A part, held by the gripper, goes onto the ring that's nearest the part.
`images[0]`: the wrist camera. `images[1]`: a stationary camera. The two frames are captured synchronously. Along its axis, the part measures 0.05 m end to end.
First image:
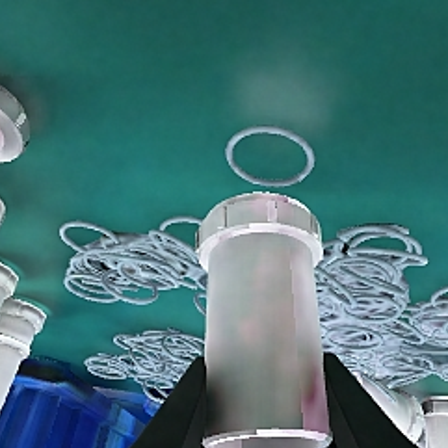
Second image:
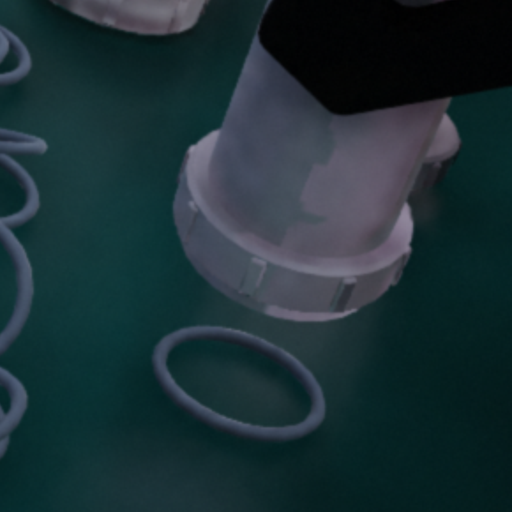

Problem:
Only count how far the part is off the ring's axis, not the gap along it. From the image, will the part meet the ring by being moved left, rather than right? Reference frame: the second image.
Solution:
No
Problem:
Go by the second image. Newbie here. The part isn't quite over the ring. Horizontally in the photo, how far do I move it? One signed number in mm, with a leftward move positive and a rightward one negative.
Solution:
-1.7 mm
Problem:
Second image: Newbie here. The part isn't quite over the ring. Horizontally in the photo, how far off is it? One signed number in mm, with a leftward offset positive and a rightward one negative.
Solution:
+1.7 mm
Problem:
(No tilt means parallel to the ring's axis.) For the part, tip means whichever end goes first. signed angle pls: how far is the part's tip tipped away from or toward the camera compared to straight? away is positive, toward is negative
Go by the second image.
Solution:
+9°
